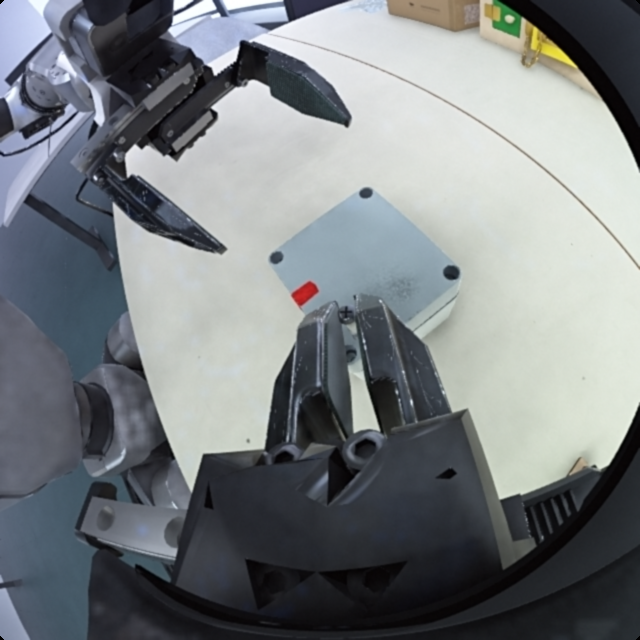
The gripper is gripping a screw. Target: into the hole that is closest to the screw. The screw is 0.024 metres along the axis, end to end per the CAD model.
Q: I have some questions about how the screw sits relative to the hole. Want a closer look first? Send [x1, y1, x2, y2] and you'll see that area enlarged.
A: [310, 280, 410, 380]
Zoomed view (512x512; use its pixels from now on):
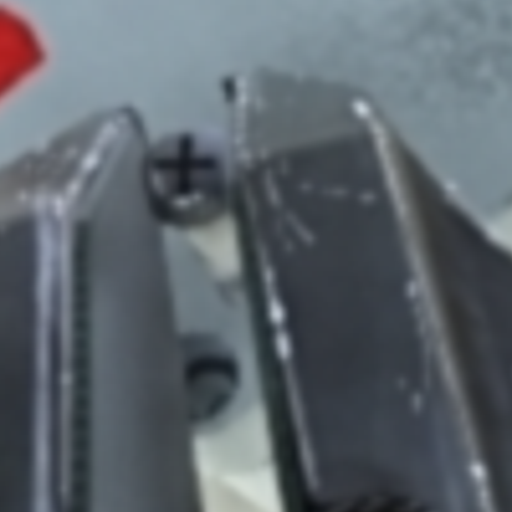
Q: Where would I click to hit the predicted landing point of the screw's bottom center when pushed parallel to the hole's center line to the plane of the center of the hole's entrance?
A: [275, 336]
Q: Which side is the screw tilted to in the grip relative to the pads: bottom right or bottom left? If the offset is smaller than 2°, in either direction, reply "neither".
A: neither
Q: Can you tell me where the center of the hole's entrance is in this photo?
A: [194, 376]
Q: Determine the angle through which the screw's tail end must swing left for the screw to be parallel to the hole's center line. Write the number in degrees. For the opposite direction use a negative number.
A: -1
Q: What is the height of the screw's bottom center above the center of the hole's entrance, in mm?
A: 16 mm
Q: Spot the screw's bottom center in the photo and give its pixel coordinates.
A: [248, 289]
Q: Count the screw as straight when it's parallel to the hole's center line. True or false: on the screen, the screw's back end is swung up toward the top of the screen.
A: True
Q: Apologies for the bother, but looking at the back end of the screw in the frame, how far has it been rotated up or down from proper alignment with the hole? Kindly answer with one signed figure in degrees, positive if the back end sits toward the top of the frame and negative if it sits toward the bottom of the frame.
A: +6°
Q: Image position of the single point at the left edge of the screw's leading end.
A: [222, 291]
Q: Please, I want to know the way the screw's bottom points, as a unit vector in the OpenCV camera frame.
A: [0.28, 0.39, 0.87]
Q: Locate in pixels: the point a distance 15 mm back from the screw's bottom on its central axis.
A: [211, 216]
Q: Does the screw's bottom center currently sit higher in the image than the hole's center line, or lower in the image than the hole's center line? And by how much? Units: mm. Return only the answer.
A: Higher, 3 mm
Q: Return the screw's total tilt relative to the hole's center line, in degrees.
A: 6°
